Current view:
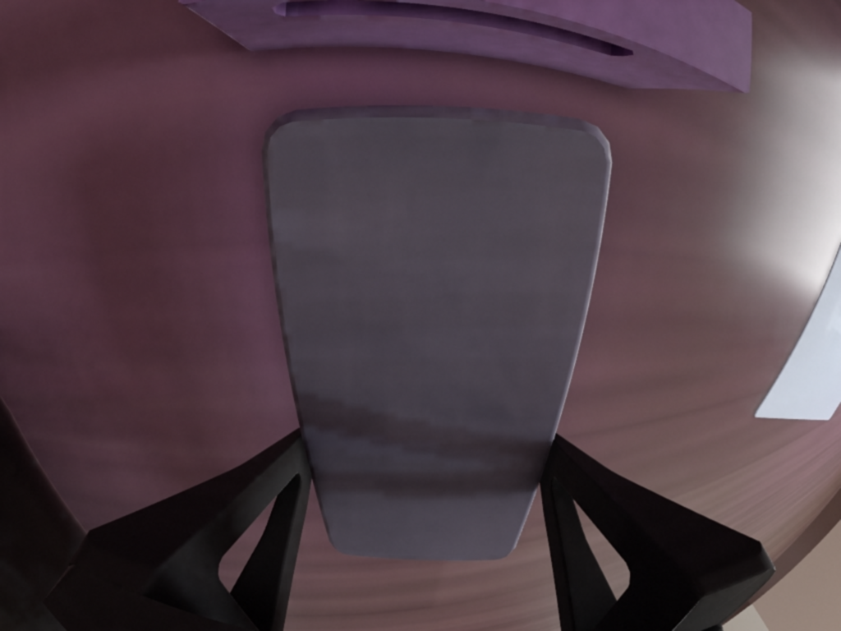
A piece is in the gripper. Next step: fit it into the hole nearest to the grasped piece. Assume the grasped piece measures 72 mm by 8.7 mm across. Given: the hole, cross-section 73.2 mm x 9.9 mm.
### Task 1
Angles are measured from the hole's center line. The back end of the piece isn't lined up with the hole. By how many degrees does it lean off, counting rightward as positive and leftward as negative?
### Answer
+2°

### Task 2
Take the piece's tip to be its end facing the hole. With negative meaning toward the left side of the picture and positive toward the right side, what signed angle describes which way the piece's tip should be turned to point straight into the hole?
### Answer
+2°

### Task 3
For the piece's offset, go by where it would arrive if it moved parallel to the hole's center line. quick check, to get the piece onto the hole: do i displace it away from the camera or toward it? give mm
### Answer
toward the camera, 1 mm

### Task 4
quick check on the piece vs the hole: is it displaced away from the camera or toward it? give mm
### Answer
away from the camera, 1 mm

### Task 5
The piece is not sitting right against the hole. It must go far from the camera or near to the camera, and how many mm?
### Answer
Near to the camera, by 1 mm.

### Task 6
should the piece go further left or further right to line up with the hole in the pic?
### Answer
further right
